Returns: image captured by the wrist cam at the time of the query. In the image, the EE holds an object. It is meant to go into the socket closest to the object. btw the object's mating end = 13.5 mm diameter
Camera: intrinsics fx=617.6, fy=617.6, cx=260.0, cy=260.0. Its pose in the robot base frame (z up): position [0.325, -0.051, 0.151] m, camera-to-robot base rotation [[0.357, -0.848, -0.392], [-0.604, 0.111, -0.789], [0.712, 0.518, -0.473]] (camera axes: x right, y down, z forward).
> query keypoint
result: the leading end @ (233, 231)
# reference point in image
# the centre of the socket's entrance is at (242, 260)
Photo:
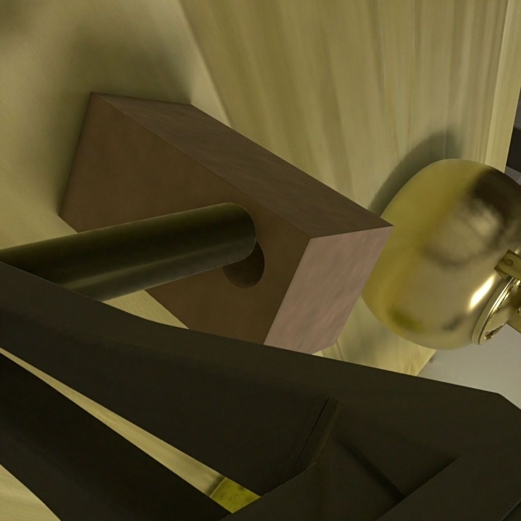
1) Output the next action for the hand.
Swing the object's tail end 6° up in the image, pivoting on its leading end. Move the object 7 mm down in the image and 9 mm away from the camera. Then guide it straight in.
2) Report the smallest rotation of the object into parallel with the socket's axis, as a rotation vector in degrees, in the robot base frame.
[-4, 0, -4]
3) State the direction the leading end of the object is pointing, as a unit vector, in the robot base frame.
[0.07, -0.99, -0.07]
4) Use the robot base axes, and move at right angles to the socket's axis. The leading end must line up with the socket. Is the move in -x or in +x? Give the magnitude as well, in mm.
11 mm -x
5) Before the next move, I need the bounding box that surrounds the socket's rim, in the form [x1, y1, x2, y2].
[221, 232, 264, 288]
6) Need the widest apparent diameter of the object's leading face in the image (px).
60
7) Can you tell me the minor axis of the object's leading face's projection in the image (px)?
46
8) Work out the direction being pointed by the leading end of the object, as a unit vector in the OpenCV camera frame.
[0.58, -0.21, 0.79]
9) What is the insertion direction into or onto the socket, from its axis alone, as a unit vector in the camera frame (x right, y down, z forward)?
[0.60, -0.11, 0.79]
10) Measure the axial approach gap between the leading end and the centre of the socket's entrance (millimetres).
13
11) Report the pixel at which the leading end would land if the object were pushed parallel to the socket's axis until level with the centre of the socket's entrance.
(267, 227)
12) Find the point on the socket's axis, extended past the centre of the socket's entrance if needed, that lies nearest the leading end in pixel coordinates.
(208, 266)
